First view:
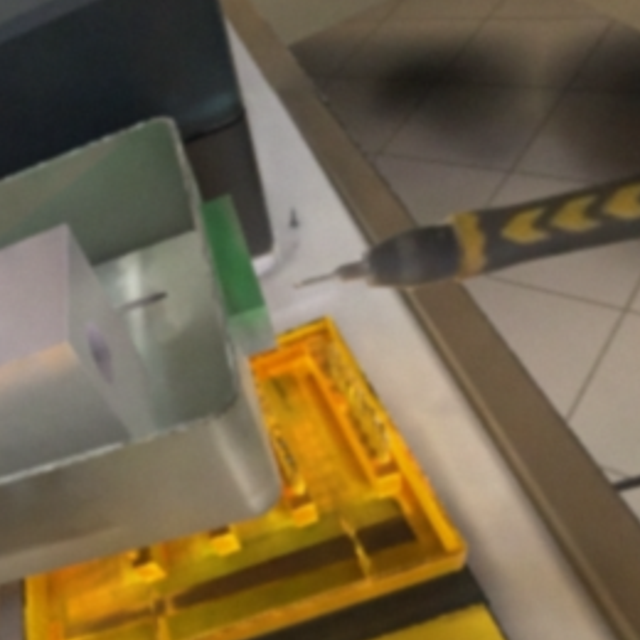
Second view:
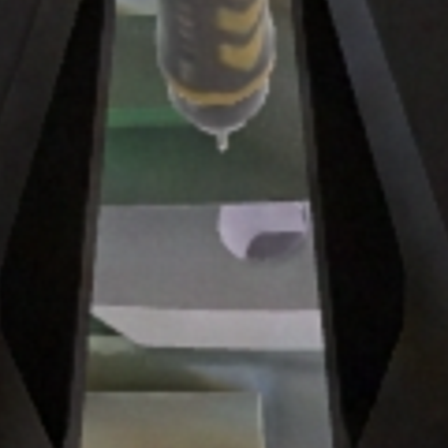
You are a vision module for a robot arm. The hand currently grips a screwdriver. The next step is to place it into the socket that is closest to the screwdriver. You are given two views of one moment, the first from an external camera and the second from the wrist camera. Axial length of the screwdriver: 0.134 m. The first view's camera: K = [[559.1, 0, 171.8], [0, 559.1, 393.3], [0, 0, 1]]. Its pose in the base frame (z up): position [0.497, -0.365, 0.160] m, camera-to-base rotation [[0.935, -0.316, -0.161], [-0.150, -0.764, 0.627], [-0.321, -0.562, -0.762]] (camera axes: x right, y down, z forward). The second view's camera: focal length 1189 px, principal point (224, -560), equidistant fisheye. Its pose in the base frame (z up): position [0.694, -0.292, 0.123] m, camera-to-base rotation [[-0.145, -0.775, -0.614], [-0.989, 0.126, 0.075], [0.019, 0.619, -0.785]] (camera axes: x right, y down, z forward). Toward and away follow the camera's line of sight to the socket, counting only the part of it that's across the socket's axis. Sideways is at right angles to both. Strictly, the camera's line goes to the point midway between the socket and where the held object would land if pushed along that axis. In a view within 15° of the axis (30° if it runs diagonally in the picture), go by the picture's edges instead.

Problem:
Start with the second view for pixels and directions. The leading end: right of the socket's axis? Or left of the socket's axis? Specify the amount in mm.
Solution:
0.1 mm left
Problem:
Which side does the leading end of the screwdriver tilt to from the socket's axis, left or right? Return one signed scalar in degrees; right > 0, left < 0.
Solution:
-8
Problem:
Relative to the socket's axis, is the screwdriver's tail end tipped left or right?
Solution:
right
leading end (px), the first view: (293, 285)
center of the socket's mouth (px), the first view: (101, 353)
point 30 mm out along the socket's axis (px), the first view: (213, 313)
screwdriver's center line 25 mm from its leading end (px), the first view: (402, 261)
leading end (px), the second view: (222, 146)
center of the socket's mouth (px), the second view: (262, 221)
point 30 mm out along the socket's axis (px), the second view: (241, 181)
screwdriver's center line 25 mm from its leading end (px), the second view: (218, 84)
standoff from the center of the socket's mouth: 50.2 mm
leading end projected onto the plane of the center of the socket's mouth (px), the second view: (260, 219)
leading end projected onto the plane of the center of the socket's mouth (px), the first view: (102, 354)
